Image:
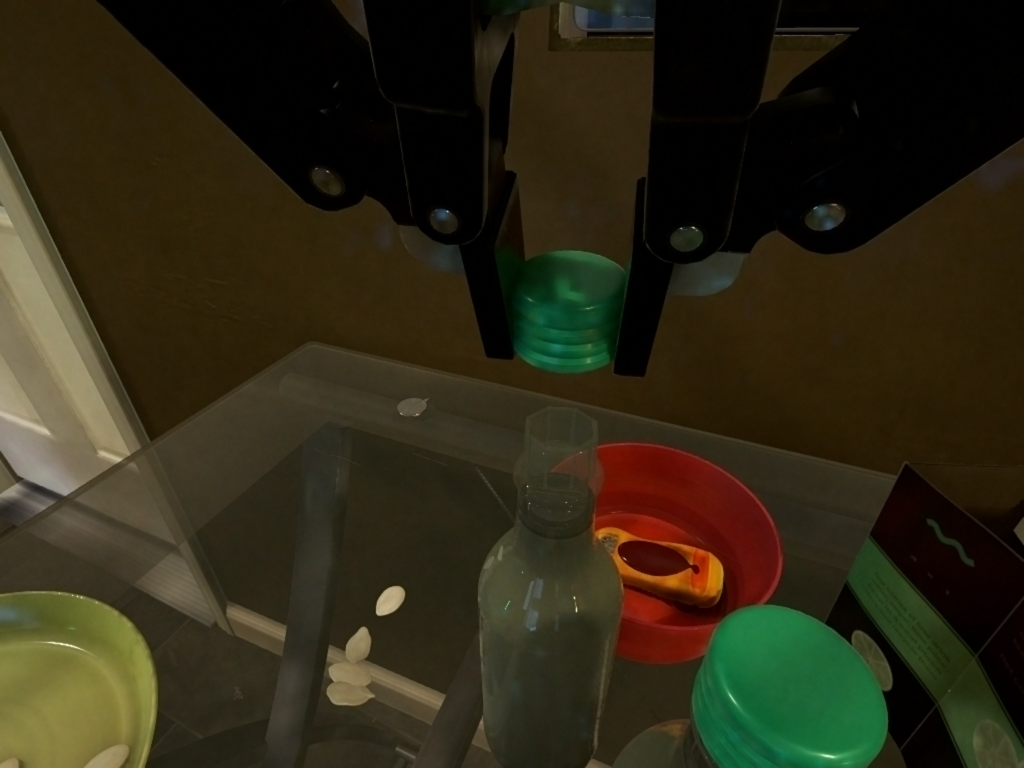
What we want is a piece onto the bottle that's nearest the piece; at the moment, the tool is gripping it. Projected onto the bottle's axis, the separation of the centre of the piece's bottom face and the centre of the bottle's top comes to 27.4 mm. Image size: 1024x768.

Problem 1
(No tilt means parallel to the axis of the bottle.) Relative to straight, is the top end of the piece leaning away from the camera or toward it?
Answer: It leans 8.4 degrees toward the camera.
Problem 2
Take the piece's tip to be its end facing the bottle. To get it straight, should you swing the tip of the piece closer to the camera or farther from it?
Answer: closer
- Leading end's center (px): [566, 340]
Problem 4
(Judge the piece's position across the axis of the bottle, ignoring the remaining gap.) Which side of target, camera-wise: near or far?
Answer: Near.
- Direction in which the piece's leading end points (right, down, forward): [0.02, 0.75, 0.66]
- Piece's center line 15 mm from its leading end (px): [569, 283]
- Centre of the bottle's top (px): [561, 427]
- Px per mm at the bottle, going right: 3.8
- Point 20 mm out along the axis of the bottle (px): [565, 362]
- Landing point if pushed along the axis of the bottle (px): [560, 433]
